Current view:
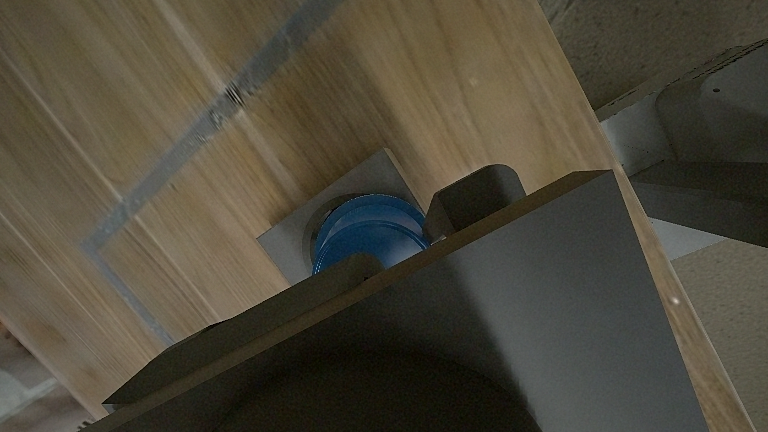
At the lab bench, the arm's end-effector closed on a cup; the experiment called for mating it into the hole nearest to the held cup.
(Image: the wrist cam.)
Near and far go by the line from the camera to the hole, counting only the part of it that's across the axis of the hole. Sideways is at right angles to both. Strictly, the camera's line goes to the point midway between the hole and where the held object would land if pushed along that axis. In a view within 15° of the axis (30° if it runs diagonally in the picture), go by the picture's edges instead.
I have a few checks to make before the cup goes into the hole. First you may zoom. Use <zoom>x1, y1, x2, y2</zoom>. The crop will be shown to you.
<zoom>260, 100, 520, 360</zoom>
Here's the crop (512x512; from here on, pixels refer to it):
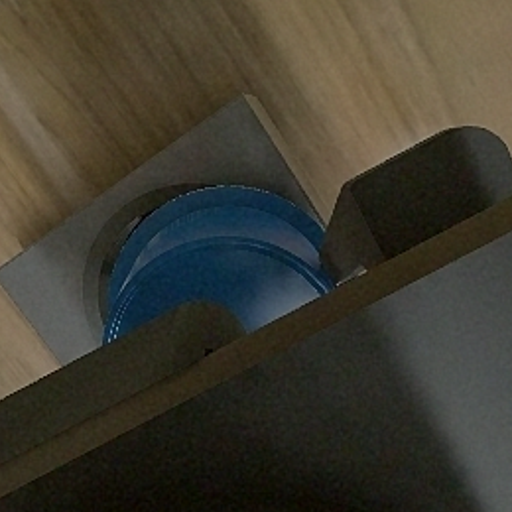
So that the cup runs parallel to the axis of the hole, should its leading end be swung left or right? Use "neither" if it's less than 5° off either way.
Right
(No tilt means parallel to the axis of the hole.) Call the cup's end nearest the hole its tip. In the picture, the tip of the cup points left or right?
left
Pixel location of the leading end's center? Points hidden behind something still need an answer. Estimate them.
[229, 303]
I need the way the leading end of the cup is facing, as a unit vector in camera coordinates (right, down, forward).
[-0.02, -0.14, 0.99]
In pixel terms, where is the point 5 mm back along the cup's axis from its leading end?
[229, 308]
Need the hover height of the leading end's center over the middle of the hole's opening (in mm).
11.1
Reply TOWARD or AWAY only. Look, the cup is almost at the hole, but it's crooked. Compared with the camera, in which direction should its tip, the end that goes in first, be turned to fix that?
TOWARD
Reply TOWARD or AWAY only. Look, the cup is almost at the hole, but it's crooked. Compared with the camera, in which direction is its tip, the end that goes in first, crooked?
AWAY
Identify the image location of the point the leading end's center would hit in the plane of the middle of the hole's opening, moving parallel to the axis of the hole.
[235, 291]
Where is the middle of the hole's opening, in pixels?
[199, 308]
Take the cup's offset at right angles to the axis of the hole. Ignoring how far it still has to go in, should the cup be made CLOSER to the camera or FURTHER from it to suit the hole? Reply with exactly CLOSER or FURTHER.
FURTHER
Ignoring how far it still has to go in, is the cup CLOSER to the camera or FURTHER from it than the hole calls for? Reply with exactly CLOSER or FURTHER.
CLOSER
